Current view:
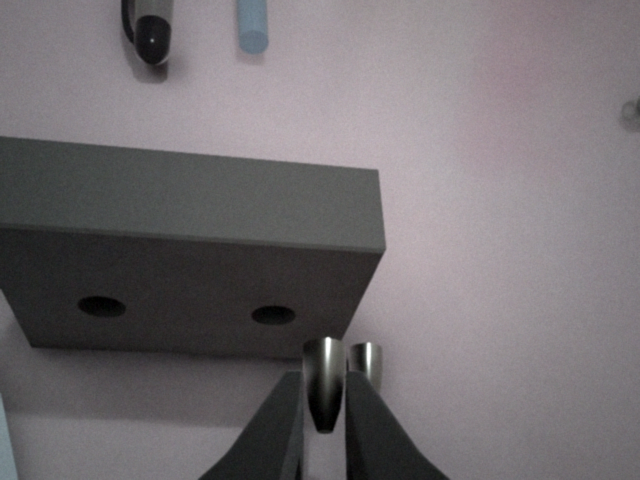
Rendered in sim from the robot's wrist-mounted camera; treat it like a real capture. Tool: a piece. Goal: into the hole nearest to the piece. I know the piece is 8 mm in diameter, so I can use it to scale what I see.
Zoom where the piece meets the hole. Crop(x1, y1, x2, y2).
crop(180, 220, 440, 480)
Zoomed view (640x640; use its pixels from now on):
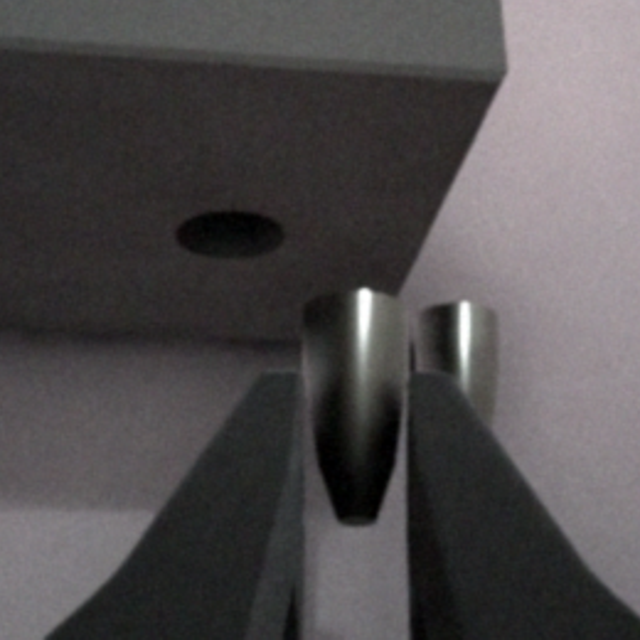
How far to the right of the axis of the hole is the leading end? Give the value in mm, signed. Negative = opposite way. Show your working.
Leading end at (355, 307), hole at (230, 235)
Gap along the axis ≈ 7.3 mm
Pushed straight in, it lands at (352, 219)
Its miss has a component of 121.8 px to the right
Scale that way ≈ 12.72 px/mm
Offset = 121.8 / 12.72 = 9.6 mm
=> +9.6
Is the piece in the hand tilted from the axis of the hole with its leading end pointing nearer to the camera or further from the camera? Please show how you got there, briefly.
Leading end at (355, 307)
10 mm back along its center line: (356, 437)
If it were straight, that would be at (359, 436)
The difference has a component of 2.0 px further from the camera
At about 4.64 px/mm, that's 2.0 / 4.64 = 0.4 mm
Its tail end leans asin(0.4 / 10) = 2° that way, so its leading end points nearer to the camera
=> nearer
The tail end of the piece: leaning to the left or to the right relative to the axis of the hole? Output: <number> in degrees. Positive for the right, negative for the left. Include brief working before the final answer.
Leading end at (355, 307)
10 mm back along its center line: (356, 437)
If it were straight, that would be at (359, 436)
The difference has a component of 2.9 px to the left
At about 13.85 px/mm, that's 2.9 / 13.85 = 0.2 mm
Its tail end leans asin(0.2 / 10) = 1° that way, so its leading end points to the right
=> -1
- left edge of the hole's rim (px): (174, 236)
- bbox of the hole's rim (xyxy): [175, 210, 285, 259]
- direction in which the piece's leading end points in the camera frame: [-0.01, -0.86, 0.51]
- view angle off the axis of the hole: 64 degrees
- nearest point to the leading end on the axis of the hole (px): (229, 322)
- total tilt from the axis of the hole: 3 degrees
